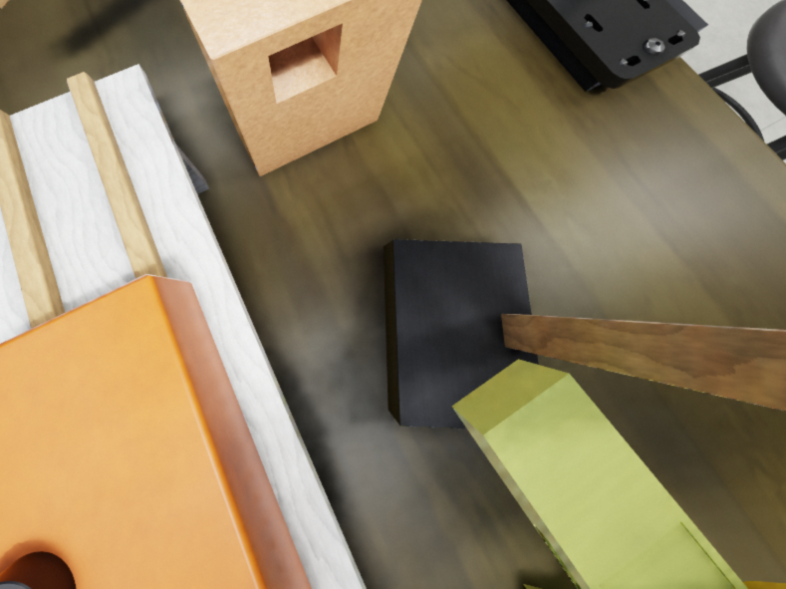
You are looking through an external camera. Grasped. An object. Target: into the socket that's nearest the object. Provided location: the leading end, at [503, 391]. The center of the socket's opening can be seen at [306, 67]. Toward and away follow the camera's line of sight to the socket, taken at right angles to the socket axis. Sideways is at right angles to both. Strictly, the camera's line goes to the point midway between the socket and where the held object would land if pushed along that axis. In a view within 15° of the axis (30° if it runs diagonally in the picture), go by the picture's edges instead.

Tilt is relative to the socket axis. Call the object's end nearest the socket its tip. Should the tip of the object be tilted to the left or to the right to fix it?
The tip should be tilted to the right.
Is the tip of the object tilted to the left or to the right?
The tip is tilted to the left.
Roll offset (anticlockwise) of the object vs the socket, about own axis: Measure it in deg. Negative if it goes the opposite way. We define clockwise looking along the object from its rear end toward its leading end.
4
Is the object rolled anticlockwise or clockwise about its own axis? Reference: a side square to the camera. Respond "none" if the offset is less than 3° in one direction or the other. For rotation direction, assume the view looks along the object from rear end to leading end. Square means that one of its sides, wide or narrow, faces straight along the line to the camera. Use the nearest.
clockwise
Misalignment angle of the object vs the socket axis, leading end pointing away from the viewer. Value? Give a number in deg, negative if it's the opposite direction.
3
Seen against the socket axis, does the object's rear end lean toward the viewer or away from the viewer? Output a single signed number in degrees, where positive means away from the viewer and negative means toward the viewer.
-3
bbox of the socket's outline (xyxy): [268, 23, 342, 103]
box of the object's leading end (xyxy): [451, 359, 569, 435]
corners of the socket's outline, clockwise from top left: [268, 56], [342, 23], [336, 76], [276, 103]
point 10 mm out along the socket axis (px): [317, 85]
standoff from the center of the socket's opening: 137.0 mm
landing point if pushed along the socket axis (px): [306, 67]
